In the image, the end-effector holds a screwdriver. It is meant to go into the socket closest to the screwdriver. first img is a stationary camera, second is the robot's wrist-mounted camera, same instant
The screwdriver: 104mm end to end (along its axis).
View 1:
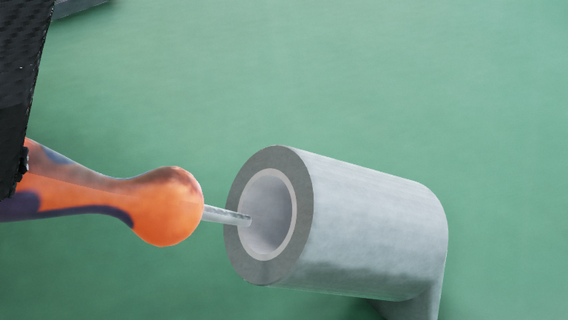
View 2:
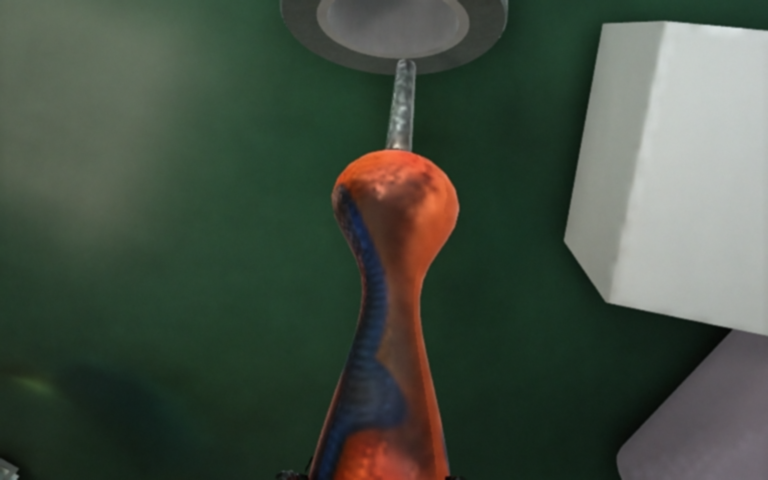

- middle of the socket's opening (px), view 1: (265, 213)
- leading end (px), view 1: (249, 221)
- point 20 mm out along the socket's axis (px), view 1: (203, 201)
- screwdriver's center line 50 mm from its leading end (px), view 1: (65, 189)
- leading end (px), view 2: (406, 62)
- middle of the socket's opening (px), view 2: (392, 22)
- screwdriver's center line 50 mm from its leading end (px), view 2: (386, 366)
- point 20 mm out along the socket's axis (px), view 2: (385, 135)
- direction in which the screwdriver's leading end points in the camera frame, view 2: [0.07, -0.98, 0.21]
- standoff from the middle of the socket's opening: 6.1 mm
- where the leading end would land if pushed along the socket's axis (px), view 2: (408, 29)
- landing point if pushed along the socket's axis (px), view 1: (267, 224)
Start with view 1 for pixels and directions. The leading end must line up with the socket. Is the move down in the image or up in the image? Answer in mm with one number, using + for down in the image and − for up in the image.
-2.7
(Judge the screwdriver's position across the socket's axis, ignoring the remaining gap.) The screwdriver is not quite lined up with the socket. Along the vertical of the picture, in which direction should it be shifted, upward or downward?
Upward
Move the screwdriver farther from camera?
Yes
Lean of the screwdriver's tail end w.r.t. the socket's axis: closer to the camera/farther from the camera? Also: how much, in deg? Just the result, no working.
farther, 0.8 deg
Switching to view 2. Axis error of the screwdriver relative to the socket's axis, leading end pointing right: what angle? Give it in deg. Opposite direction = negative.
0.4
